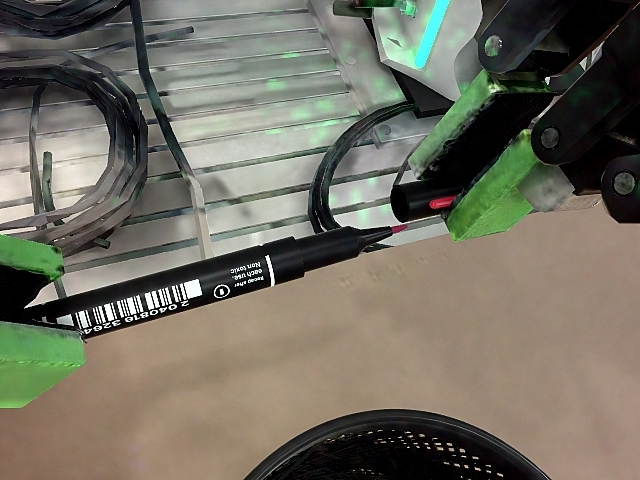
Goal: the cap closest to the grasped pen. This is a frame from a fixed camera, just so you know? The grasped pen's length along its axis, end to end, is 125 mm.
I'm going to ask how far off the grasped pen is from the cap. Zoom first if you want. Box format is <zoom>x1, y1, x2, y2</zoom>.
<zoom>310, 150, 480, 320</zoom>
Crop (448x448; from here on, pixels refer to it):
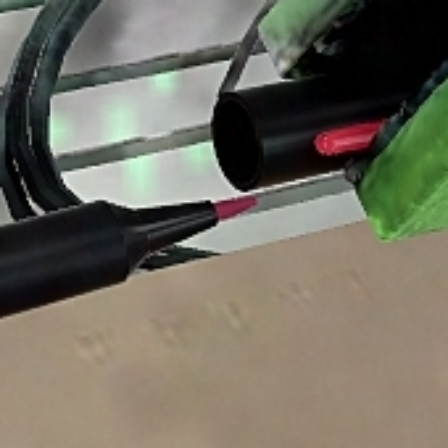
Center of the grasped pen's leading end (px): [257, 200]
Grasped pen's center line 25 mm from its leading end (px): [25, 265]
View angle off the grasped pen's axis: 67 degrees
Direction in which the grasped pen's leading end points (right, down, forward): [0.93, -0.26, 0.25]
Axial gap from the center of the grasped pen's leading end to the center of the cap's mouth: 2.9 mm
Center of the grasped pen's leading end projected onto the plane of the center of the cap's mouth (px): [282, 195]
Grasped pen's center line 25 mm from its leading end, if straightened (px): [28, 251]
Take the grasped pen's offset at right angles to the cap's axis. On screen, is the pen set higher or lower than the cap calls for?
lower
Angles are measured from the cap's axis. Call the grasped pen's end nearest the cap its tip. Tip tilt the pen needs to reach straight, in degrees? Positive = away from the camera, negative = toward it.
+5°
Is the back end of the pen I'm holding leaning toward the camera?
No.
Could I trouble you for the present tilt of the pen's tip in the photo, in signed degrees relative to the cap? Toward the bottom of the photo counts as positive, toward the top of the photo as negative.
-3°
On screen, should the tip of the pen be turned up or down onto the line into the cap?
down
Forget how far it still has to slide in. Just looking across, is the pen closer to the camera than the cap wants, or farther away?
closer
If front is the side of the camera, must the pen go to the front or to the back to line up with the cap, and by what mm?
To the back, 7.2 mm.
